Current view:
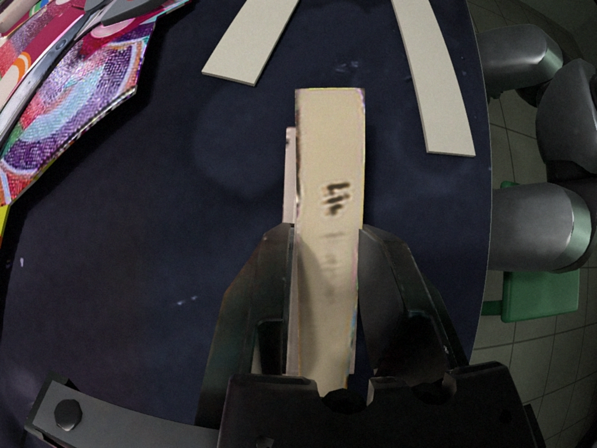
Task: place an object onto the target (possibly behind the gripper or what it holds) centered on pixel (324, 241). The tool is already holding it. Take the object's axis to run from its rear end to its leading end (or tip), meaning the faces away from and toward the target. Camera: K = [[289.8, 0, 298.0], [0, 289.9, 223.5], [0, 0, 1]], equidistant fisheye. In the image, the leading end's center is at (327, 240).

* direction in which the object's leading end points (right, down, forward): [-0.01, 0.11, 0.99]
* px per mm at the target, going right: 2.4
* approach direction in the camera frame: [-0.06, 0.15, 0.99]
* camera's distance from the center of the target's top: 11.9 cm

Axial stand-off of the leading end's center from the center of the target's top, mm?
Can't tell exactly when looking along the axis: probably 11 to 24 mm. A look from the side would settle it.
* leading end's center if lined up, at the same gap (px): (331, 237)
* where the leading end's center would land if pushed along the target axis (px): (321, 244)

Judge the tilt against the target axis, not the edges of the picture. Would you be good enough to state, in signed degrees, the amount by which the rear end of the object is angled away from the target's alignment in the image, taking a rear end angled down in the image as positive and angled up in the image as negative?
+2.3°

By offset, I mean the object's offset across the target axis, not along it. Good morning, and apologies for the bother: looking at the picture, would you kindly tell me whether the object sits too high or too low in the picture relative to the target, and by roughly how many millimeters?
Too low, by 1.2 mm

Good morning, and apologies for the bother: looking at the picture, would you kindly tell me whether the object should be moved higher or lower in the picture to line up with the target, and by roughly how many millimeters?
Higher, by 1.2 mm

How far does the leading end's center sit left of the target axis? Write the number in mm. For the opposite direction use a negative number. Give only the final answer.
+1.5
